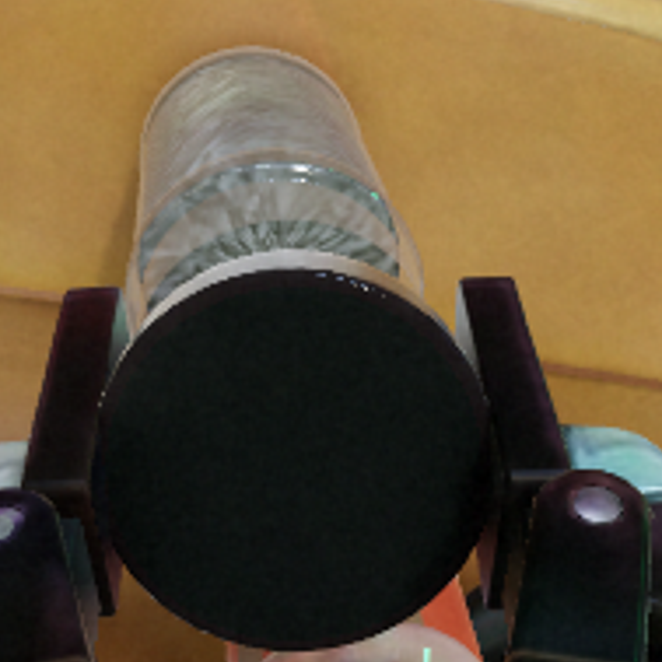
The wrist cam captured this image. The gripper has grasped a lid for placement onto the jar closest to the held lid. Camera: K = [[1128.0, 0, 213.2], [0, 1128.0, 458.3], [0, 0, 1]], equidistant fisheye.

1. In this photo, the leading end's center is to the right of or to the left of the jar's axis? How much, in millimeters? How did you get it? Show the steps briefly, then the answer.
Leading end at (294, 437), jar at (277, 309)
Gap along the axis ≈ 33.9 mm
Pushed straight on, it lands at (273, 309)
Its miss has a component of 3.3 px left
Scale that way ≈ 6.93 px/mm
Offset = 3.3 / 6.93 = 0.5 mm
Answer: left, 0.5 mm

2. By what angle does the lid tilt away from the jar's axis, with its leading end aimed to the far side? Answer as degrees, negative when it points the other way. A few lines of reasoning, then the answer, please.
If it were straight, the lid would be seen about 33° from end-on
It's seen about 18° from end-on
Its rear end leans 33 - 18 = 15° to the near side, so its leading end points to the far side
Answer: 15

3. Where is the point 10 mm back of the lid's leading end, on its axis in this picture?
(294, 465)

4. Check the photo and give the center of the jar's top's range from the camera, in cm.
16.3 cm

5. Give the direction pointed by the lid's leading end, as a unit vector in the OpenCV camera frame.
[0.07, -0.33, 0.94]

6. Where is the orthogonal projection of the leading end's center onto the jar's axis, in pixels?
(298, 436)

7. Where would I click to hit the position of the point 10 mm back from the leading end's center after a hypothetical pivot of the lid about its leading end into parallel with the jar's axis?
(301, 486)
